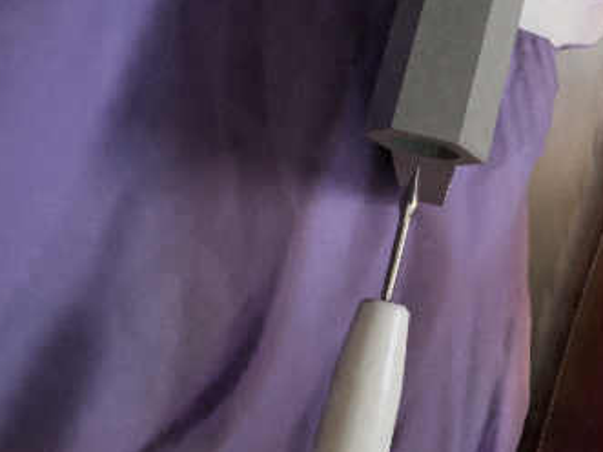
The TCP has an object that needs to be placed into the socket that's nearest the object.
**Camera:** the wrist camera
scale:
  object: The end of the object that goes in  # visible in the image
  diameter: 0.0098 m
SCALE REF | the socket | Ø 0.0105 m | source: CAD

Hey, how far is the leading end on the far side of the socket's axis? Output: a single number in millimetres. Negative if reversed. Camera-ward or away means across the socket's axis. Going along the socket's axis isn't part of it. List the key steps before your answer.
Leading end at [417, 165], socket at [423, 148]
Gap along the axis ≈ 3.0 mm
Pushed straight in, it lands at [422, 145]
Its miss has a component of 2.5 px toward the camera
Scale that way ≈ 1.48 px/mm
Offset = 2.5 / 1.48 = 1.7 mm
Answer: -1.7
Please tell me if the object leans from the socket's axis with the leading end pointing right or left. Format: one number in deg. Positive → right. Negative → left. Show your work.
Leading end at [417, 165]
30 mm back along its center line: [367, 381]
If it were straight, that would be at [363, 380]
The difference has a component of 4.4 px right
At about 7.52 px/mm, that's 4.4 / 7.52 = 0.6 mm
Its back end leans asin(0.6 / 30) = 1° that way, so its leading end points left
Answer: -1
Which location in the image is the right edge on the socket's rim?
[459, 157]
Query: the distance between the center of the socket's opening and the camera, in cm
10.2 cm
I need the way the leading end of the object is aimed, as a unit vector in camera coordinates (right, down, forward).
[0.22, -0.95, 0.22]
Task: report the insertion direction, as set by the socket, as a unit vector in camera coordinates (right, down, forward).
[0.24, -0.95, 0.20]
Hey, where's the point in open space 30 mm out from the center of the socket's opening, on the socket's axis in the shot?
[371, 356]
